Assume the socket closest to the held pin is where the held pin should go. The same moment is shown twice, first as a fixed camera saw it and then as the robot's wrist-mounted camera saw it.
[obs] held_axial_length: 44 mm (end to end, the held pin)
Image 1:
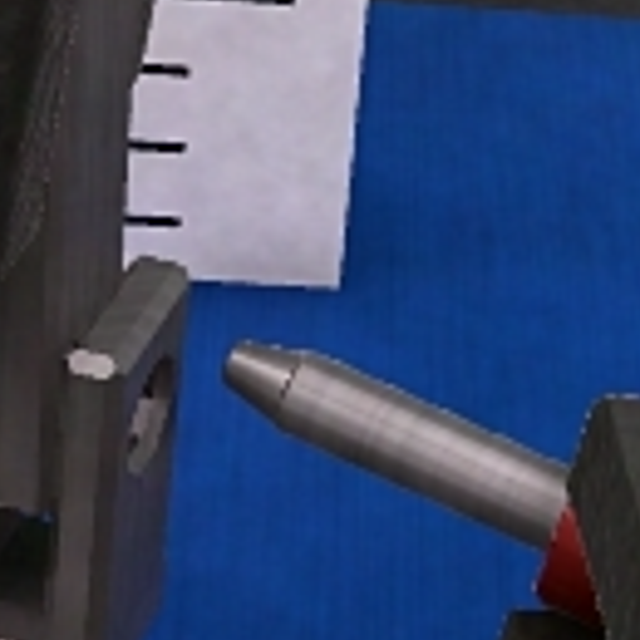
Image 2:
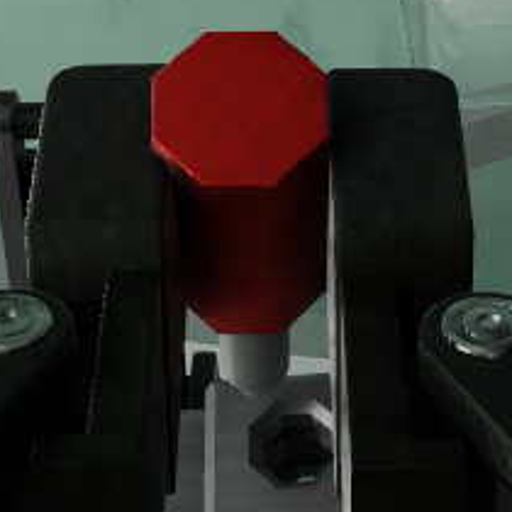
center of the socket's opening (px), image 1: [149, 412]
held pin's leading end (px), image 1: [229, 360]
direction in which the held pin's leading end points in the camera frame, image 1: [-0.90, -0.40, 0.16]
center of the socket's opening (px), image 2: [295, 443]
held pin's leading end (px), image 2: [256, 381]
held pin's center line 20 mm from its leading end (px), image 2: [250, 274]
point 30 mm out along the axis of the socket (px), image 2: [235, 242]
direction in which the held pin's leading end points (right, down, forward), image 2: [0.04, 0.55, 0.84]
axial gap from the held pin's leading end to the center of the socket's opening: 3.3 mm
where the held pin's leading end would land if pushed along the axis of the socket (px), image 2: [262, 400]
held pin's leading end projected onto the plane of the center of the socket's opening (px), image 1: [175, 345]
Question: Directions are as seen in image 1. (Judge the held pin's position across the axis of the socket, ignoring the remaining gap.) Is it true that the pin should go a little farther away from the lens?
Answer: No
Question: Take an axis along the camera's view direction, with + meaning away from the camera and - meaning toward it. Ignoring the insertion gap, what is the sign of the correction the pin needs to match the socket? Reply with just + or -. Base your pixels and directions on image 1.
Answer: -
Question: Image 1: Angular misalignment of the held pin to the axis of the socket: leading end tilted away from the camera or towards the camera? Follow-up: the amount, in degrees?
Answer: away, 1°
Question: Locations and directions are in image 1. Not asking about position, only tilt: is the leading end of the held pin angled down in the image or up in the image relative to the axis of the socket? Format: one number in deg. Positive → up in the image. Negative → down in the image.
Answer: 9
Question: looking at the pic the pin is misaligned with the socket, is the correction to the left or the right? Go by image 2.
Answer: to the right
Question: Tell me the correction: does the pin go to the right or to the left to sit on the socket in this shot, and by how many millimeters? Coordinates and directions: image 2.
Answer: To the right, 1.4 millimeters
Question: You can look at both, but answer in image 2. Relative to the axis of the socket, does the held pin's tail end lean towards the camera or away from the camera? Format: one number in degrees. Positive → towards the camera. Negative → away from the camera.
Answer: 7
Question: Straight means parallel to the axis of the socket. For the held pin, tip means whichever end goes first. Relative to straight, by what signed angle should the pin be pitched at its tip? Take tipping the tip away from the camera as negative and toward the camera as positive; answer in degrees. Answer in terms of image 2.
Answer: +7°
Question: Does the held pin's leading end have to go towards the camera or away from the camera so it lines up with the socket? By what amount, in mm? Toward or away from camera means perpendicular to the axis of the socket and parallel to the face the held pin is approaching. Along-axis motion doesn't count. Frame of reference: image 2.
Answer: towards, 4.1 mm
